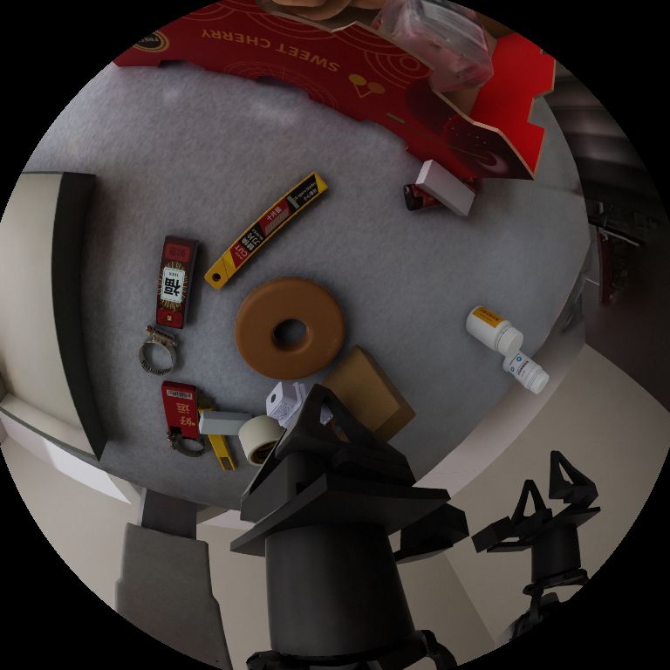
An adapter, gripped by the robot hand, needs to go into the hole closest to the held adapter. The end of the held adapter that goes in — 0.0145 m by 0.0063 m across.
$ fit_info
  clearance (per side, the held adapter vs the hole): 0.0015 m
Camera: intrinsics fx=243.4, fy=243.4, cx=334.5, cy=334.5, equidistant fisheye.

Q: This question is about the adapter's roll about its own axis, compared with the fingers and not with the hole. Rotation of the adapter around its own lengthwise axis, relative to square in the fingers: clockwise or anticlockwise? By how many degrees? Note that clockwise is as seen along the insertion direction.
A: Clockwise, 1°
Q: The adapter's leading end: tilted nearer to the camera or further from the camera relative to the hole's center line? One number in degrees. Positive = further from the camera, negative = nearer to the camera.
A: -1
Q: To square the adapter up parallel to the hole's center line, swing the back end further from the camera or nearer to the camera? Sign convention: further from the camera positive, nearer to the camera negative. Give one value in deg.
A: -1
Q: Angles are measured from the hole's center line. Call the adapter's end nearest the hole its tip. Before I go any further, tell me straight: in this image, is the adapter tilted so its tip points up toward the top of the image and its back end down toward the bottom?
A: Yes
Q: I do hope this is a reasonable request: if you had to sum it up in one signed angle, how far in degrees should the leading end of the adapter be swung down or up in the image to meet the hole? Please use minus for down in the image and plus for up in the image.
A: -3°
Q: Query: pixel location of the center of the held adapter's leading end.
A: (335, 419)
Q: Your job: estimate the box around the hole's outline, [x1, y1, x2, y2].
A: [333, 410, 351, 433]
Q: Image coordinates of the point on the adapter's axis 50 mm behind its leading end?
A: (279, 400)
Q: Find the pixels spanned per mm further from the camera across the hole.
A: 0.8
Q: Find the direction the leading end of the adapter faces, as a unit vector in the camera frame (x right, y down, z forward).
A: [0.75, 0.43, 0.50]
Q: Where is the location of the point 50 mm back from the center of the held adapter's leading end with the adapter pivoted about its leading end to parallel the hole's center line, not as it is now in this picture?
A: (281, 397)
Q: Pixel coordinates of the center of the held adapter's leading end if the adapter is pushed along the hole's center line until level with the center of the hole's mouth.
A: (341, 421)
